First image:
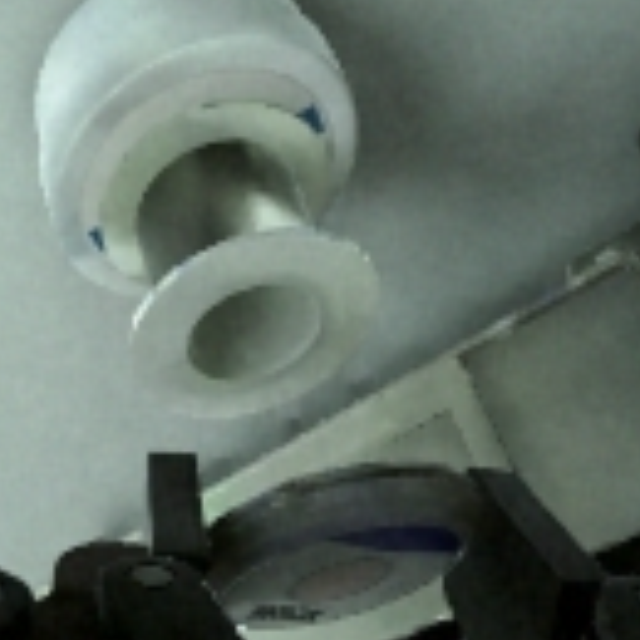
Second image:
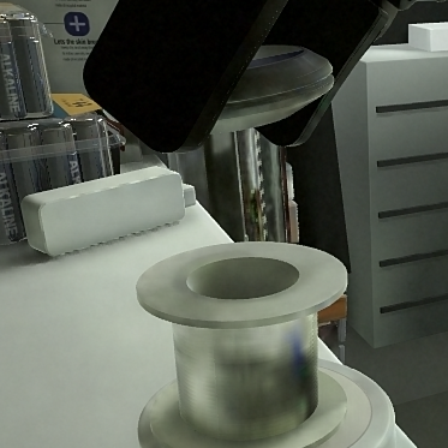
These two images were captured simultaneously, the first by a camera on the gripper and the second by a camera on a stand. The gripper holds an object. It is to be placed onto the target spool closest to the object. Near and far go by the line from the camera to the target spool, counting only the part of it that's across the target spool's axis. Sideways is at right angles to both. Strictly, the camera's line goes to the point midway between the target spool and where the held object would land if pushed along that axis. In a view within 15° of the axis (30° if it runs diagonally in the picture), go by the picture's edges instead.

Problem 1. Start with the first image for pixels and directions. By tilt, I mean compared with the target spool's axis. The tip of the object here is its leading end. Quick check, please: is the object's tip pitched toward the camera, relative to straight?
Yes

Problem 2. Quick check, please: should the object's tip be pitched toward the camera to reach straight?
No
